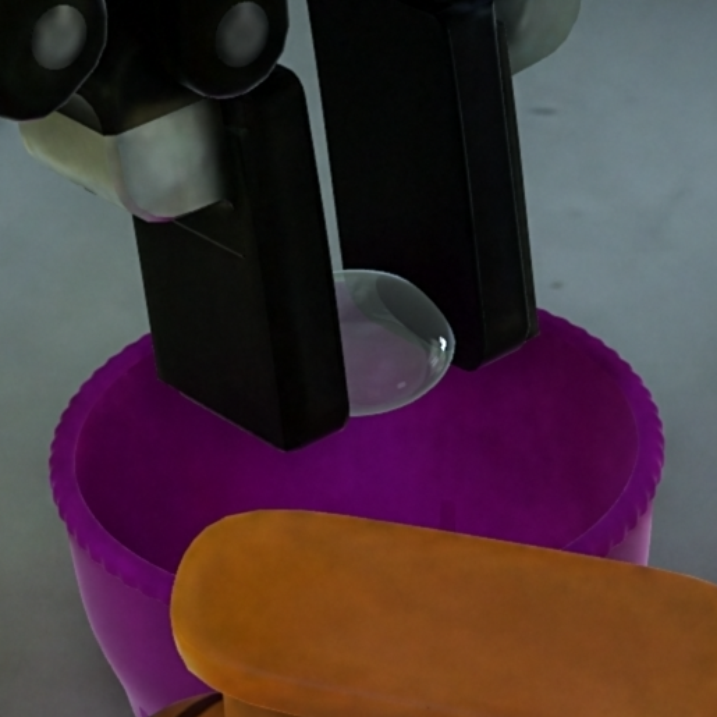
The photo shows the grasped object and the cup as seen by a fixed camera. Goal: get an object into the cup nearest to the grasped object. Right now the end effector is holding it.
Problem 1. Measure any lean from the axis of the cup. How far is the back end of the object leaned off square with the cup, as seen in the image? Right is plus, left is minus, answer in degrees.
2°
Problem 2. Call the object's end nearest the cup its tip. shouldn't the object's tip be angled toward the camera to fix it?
yes
